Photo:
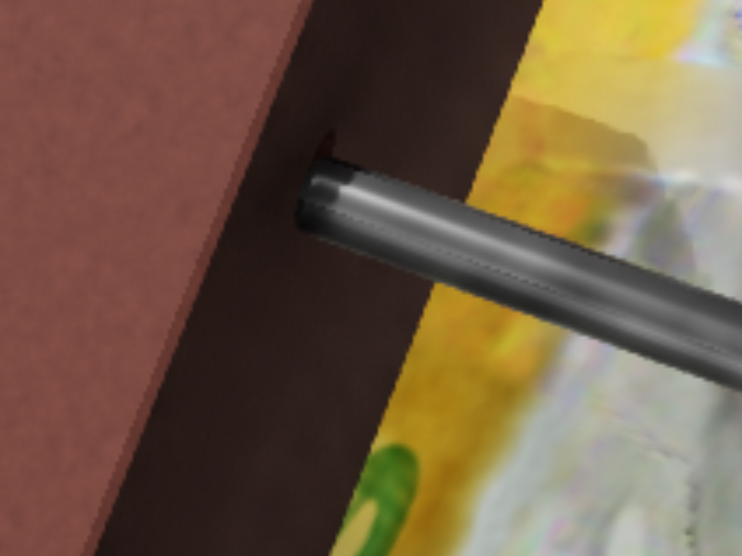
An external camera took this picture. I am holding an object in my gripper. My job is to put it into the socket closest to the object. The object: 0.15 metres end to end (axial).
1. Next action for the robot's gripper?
Move the object 1.4 mm up in the image and 7.9 mm away from the camera. Then guide it straight in.
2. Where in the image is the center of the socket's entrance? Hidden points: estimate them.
(317,172)
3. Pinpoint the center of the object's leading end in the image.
(306,190)
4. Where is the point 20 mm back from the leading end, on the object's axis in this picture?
(608,299)
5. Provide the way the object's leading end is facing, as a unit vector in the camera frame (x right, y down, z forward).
[-0.92, -0.33, 0.19]
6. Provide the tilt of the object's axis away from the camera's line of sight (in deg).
78 deg
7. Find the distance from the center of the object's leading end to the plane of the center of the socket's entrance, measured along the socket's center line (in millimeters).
1.4 mm
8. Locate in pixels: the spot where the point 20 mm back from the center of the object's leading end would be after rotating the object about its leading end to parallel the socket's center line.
(607,303)
